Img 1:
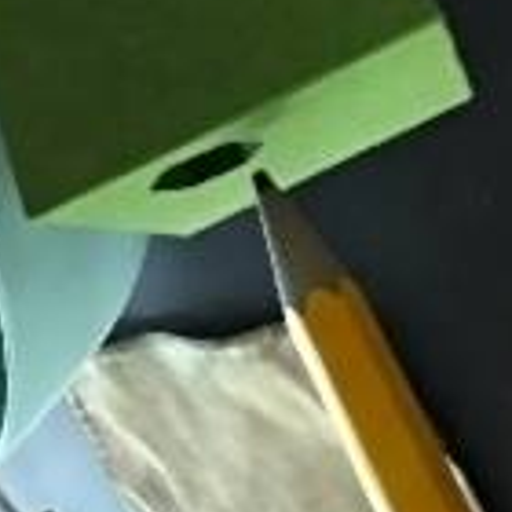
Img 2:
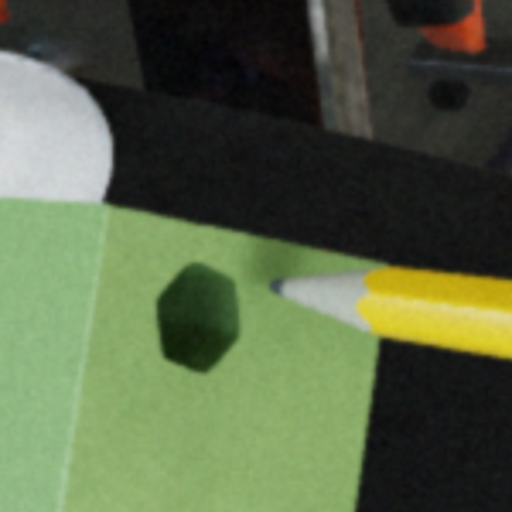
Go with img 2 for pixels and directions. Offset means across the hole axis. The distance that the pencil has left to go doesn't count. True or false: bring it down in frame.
True
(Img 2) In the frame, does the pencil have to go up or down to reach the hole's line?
It has to go down in the frame.
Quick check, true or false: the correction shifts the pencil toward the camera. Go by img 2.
True
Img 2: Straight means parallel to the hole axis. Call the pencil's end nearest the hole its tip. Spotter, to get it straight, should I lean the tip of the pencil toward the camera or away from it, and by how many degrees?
Away from the camera, 5°
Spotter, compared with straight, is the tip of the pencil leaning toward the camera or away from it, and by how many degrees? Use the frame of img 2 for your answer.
Toward the camera, 5°
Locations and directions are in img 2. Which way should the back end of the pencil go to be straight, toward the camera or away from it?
Toward the camera, by 5°.
